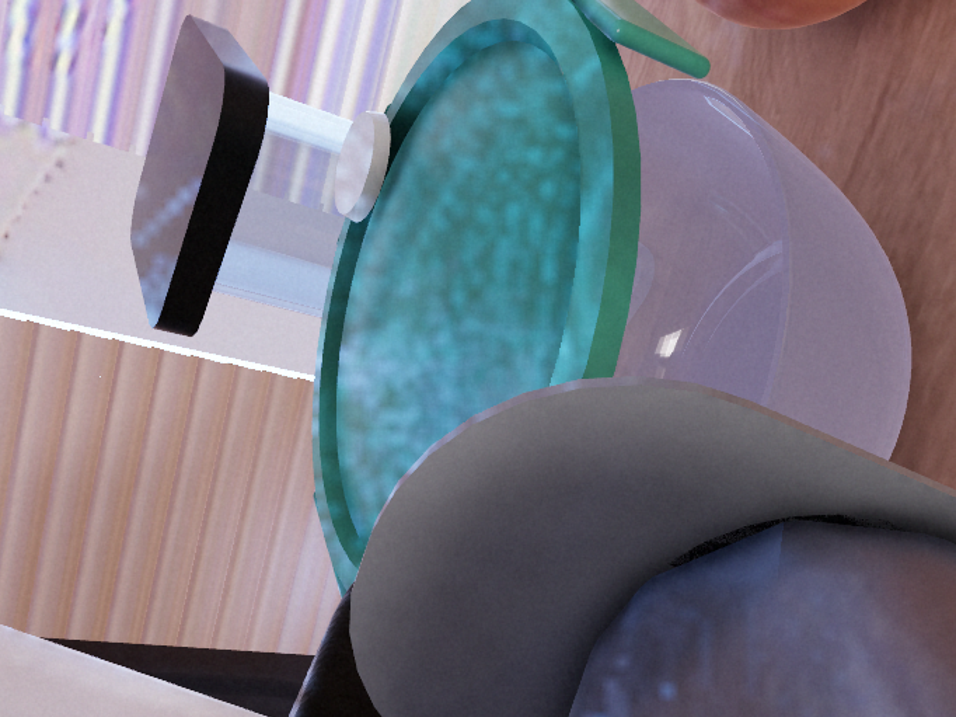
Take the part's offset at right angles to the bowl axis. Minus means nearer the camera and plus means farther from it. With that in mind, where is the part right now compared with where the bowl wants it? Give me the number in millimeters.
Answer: -7 mm
